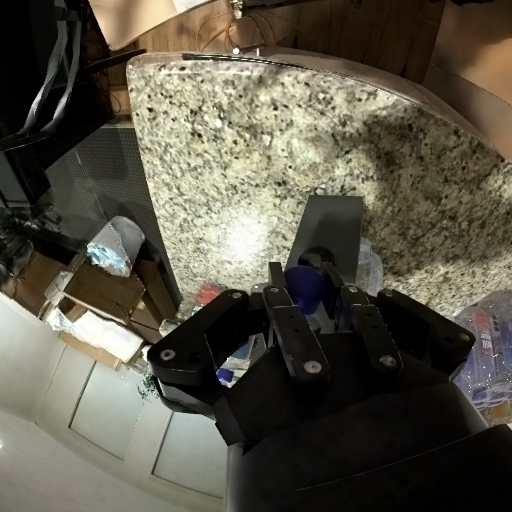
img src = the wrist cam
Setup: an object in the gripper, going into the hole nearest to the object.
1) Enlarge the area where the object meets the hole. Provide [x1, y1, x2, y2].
[260, 260, 360, 360]
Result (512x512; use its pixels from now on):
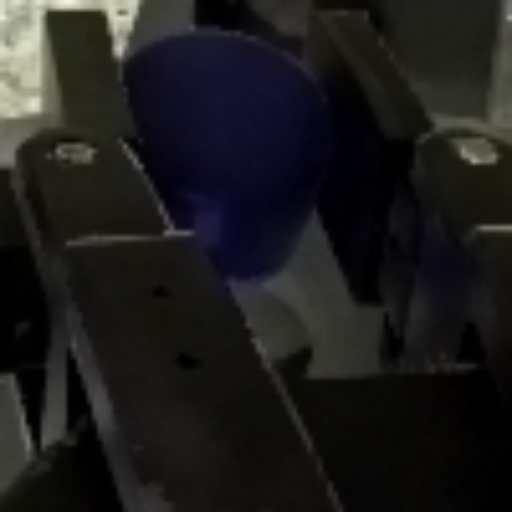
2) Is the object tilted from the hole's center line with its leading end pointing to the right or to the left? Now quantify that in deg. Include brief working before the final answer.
Leading end at (195, 206)
20 mm back along its center line: (223, 105)
If it were straight, that would be at (172, 118)
The difference has a component of 52.3 px to the right
At about 8.34 px/mm, that's 52.3 / 8.34 = 6.3 mm
Its back end leans asin(6.3 / 20) = 18° that way, so its leading end points to the left
=> left, 18 degrees
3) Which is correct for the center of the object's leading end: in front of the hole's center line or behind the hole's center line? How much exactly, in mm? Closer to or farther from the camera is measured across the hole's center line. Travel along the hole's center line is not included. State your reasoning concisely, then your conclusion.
Leading end at (195, 206), hole at (197, 341)
Gap along the axis ≈ 31.1 mm
Pushed straight in, it lands at (223, 312)
Its miss has a component of 20.6 px away from the viewer
Scale that way ≈ 5.83 px/mm
Offset = 20.6 / 5.83 = 3.5 mm
=> behind, 3.5 mm
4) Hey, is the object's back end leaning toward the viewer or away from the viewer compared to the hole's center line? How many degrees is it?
away, 2 degrees
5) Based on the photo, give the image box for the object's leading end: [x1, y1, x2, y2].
[85, 122, 303, 298]
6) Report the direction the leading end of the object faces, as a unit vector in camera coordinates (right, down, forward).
[-0.04, 0.73, 0.68]
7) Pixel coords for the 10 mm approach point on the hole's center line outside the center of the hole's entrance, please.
(188, 311)
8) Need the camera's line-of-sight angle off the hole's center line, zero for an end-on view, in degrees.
27 degrees
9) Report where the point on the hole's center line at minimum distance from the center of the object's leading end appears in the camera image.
(166, 238)
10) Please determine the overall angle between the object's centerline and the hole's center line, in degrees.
18 degrees
